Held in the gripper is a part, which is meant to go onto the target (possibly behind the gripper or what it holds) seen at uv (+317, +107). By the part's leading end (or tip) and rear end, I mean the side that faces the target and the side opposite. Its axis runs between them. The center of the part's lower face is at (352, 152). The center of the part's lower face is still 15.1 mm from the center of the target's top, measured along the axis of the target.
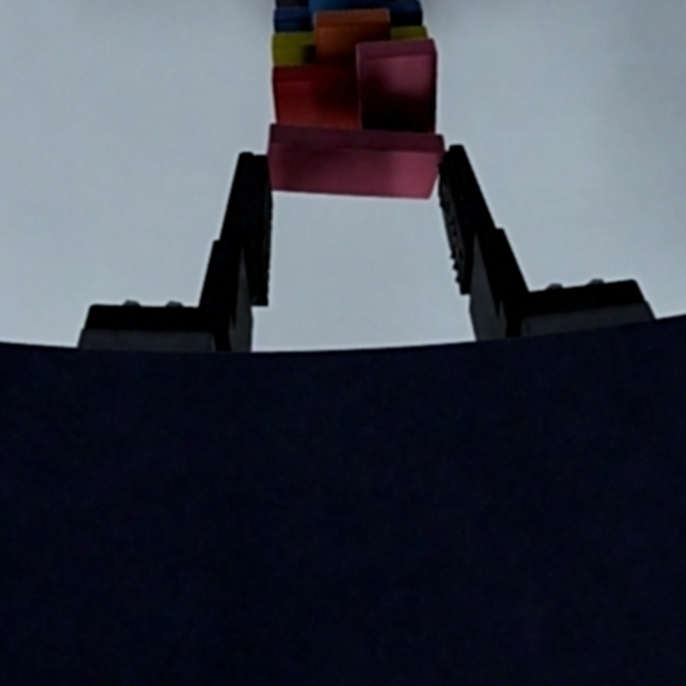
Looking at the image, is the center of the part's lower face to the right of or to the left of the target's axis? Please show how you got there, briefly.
Leading end at (352, 152), target at (317, 107)
Gap along the axis ≈ 15.1 mm
Pushed straight on, it lands at (348, 113)
Its miss has a component of 31.3 px to the right
Scale that way ≈ 3.79 px/mm
Offset = 31.3 / 3.79 = 8.3 mm
=> Right
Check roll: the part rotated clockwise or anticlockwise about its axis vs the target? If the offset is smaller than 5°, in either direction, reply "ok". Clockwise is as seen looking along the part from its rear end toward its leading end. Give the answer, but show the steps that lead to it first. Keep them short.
Across its leading end, its midline runs from (266, 146) to (435, 157)
Matched to the target, that would run from (266, 155) to (437, 148)
So it's rolled about 9° clockwise
=> Clockwise
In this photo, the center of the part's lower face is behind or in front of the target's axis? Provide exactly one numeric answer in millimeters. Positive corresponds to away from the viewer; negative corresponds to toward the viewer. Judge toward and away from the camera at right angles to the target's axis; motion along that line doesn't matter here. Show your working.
Leading end at (352, 152), target at (317, 107)
Gap along the axis ≈ 15.1 mm
Pushed straight on, it lands at (348, 113)
Its miss has a component of 7.3 px away from the viewer
Scale that way ≈ 2.83 px/mm
Offset = 7.3 / 2.83 = 2.6 mm
=> 2.6
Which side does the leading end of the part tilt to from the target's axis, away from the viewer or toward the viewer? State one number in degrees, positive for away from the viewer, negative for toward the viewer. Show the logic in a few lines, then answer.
Leading end at (352, 152)
10 mm back along its center line: (354, 184)
If it were straight, that would be at (354, 181)
The difference has a component of 3.1 px away from the viewer
At about 2.81 px/mm, that's 3.1 / 2.81 = 1.1 mm
Its rear end leans asin(1.1 / 10) = 6° that way, so its leading end points toward the viewer
=> -6
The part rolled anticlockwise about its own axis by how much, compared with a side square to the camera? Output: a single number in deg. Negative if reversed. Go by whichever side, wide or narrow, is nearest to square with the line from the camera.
-11
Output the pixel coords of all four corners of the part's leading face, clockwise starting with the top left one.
(269, 120), (444, 132), (427, 180), (263, 170)
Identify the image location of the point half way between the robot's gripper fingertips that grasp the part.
(352, 176)
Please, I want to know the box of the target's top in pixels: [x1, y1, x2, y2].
[270, 76, 361, 137]
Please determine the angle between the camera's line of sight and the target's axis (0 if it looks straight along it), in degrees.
41°
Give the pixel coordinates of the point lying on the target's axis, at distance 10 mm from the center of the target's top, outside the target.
(318, 133)
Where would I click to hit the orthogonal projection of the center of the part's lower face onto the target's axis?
(318, 147)
